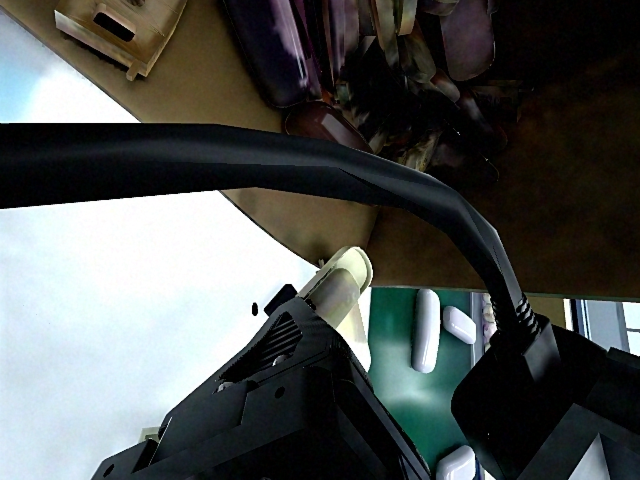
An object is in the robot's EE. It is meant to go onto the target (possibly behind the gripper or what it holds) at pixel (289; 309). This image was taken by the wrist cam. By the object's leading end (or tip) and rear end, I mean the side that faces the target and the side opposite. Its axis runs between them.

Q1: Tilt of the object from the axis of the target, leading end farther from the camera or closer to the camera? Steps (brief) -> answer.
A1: If it were straight, the object would be seen about 42° from end-on
It's seen about 38° from end-on
Its rear end leans 42 - 38 = 4° closer to the camera, so its leading end points farther from the camera
Answer: farther
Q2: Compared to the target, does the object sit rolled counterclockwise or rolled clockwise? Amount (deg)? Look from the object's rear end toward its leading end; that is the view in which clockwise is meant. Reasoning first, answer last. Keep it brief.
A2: Across its leading end, its midline runs from (246, 387) to (360, 256)
Matched to the target, that would run from (247, 387) to (359, 256)
So it's rolled about 1° clockwise
Answer: clockwise, 1°
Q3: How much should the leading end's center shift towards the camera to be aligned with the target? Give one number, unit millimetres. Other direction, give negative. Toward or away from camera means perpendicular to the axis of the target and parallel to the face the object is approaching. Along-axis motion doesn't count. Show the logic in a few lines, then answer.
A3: Leading end at (312, 311), target at (289, 309)
Gap along the axis ≈ 30.0 mm
Pushed straight on, it lands at (284, 307)
Its miss has a component of 5.7 px closer to the camera
Scale that way ≈ 1.13 px/mm
Offset = 5.7 / 1.13 = 5.0 mm
Answer: -5.0
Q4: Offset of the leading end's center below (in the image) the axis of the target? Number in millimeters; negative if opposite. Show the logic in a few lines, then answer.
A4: Leading end at (312, 311), target at (289, 309)
Gap along the axis ≈ 30.0 mm
Pushed straight on, it lands at (284, 307)
Its miss has a component of 1.0 px up in the image
Scale that way ≈ 1.46 px/mm
Offset = 1.0 / 1.46 = 0.7 mm
Answer: -0.7
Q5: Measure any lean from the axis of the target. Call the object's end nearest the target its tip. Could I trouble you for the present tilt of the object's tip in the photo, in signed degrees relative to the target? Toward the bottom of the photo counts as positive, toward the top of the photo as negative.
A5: -5°
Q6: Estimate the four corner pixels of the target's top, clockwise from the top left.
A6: (291, 282), (309, 307), (287, 336), (267, 311)
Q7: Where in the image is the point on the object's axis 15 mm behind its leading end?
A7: (327, 316)
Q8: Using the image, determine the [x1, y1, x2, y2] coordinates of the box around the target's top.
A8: [267, 282, 309, 336]
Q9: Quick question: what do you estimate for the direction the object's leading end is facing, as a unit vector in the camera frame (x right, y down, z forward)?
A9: [-0.61, 0.03, 0.80]
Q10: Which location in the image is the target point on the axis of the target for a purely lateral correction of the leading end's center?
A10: (318, 313)
